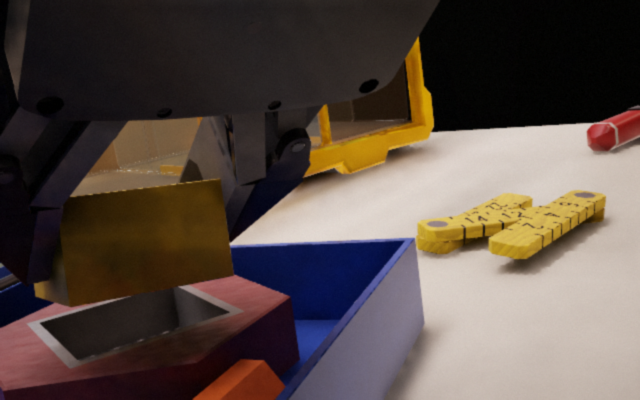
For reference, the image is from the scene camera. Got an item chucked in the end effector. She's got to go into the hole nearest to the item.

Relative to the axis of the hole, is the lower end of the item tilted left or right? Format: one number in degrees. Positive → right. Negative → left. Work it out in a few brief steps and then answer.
Lower end at [131, 287]
20 mm back along its center line: [122, 219]
If it were straight, that would be at [119, 221]
The difference has a component of 3.2 px right
At about 3.54 px/mm, that's 3.2 / 3.54 = 0.9 mm
Its back end leans asin(0.9 / 20) = 3° that way, so its lower end points left
So: -3
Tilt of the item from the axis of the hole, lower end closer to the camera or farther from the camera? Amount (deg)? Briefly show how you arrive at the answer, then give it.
If it were straight, the item would be seen about 75° from end-on
It's seen about 84° from end-on
Its back end leans 84 - 75 = 9° farther from the camera, so its lower end points closer to the camera
So: Closer, 9°
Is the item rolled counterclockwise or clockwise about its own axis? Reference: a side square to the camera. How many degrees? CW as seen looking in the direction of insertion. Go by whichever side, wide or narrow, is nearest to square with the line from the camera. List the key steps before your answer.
Across its lower end, its midline runs from [51, 302] to [203, 273]
Square to the camera, that would run from [49, 300] to [209, 274]
So it's rolled about 16° counterclockwise
So: Counterclockwise, 16°
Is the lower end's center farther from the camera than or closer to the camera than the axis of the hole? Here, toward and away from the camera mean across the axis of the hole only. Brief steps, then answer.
Lower end at [131, 287], hole at [131, 317]
Gap along the axis ≈ 16.4 mm
Pushed straight in, it lands at [141, 339]
Its miss has a component of 23.0 px closer to the camera
Scale that way ≈ 1.0 px/mm
Offset = 23.0 / 1.0 = 23.0 mm
So: Closer
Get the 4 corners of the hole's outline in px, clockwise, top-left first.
[39, 322], [172, 284], [230, 312], [78, 361]
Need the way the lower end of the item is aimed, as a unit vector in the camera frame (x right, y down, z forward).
[0.13, 0.99, 0.02]
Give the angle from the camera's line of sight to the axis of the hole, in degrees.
73°
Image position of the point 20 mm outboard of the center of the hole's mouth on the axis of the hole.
[120, 259]
